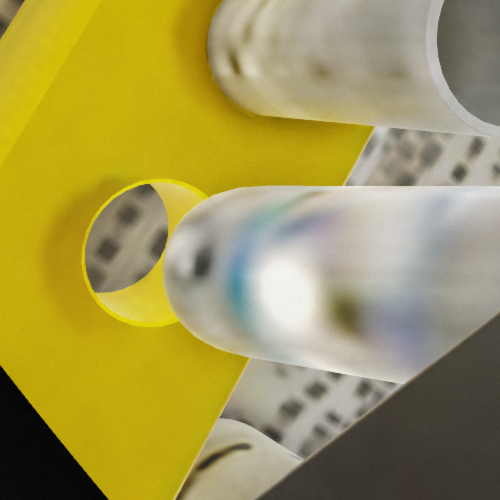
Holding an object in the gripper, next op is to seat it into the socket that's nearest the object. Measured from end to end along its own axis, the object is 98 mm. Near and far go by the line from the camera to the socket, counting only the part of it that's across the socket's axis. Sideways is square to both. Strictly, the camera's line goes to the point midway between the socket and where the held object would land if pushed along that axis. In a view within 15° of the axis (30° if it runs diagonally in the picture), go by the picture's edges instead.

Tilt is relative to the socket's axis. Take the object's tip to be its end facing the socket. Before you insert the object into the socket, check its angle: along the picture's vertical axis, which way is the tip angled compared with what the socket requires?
Down

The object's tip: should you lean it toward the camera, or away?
away

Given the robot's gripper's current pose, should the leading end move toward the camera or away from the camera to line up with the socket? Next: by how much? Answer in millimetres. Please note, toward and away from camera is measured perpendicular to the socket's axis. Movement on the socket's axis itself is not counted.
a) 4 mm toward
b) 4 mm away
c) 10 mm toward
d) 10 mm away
b
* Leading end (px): (215, 267)
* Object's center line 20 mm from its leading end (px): (348, 278)
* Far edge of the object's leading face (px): (266, 291)
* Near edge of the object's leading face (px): (159, 241)
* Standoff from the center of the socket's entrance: 23 mm
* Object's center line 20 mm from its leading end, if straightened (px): (310, 307)
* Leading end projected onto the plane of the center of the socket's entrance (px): (131, 232)
